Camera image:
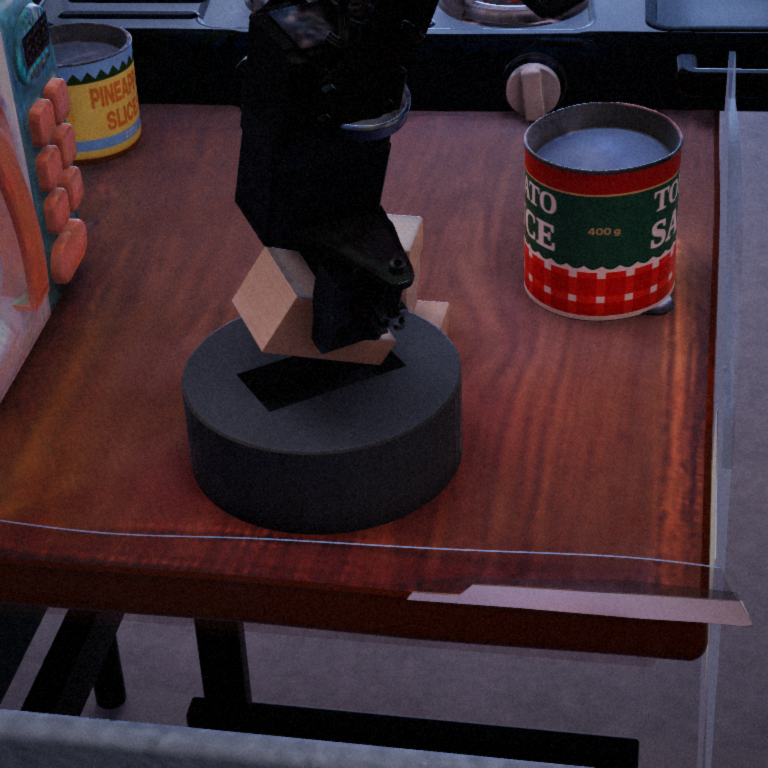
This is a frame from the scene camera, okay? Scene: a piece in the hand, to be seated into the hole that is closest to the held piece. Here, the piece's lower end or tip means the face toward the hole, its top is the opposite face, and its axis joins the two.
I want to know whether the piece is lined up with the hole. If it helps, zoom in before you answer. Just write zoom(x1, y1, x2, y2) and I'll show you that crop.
zoom(100, 210, 500, 610)
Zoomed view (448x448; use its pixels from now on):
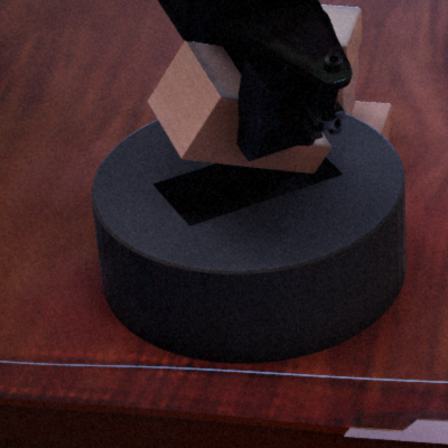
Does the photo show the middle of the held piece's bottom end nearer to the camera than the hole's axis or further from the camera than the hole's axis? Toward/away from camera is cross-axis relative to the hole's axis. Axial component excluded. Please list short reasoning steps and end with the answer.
Lower end at [231, 138], hole at [248, 179]
Gap along the axis ≈ 18.8 mm
Pushed straight in, it lands at [234, 183]
Its miss has a component of 3.4 px nearer to the camera
Scale that way ≈ 1.56 px/mm
Offset = 3.4 / 1.56 = 2.2 mm
So: Nearer
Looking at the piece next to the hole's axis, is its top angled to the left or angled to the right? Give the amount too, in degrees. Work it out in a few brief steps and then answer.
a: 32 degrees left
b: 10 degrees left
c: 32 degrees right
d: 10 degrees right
Lower end at [231, 138]
10 mm back along its center line: [245, 117]
If it were straight, that would be at [229, 114]
The difference has a component of 15.4 px to the right
At about 2.89 px/mm, that's 15.4 / 2.89 = 5.3 mm
Its top leans asin(5.3 / 10) = 32° that way, so its lower end points to the left
So: c
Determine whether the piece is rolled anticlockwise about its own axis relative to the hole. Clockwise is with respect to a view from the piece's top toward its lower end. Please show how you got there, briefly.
Across its lower end, its midline runs from [214, 110] to [249, 167]
Matched to the hole, that would run from [215, 110] to [248, 167]
So it's rolled about 2° anticlockwise
So: Yes
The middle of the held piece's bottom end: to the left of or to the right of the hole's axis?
Left
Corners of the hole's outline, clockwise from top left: [152, 184], [302, 135], [343, 174], [189, 226]
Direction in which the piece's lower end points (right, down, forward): [-0.50, 0.72, 0.48]
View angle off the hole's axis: 56 degrees
